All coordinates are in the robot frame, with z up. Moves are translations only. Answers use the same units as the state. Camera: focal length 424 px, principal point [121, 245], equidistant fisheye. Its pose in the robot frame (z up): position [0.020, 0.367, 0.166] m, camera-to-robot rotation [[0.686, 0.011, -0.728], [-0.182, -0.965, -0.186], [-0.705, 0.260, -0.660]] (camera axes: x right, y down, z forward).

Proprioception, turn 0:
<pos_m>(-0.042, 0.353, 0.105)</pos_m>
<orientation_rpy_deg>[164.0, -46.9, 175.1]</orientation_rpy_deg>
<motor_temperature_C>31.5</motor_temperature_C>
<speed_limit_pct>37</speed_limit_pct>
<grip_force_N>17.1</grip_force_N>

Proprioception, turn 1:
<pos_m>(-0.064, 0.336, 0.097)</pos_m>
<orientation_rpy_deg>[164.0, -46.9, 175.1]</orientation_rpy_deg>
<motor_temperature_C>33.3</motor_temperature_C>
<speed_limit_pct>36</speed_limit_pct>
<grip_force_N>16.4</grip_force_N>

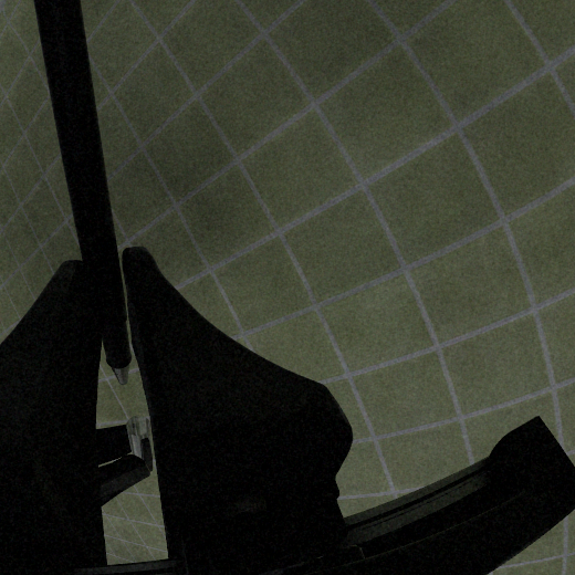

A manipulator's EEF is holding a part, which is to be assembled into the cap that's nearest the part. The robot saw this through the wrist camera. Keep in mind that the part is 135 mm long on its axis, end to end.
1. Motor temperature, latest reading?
33.3 C
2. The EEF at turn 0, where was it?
(-0.042, 0.353, 0.105)
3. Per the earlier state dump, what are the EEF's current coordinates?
(-0.064, 0.336, 0.097)
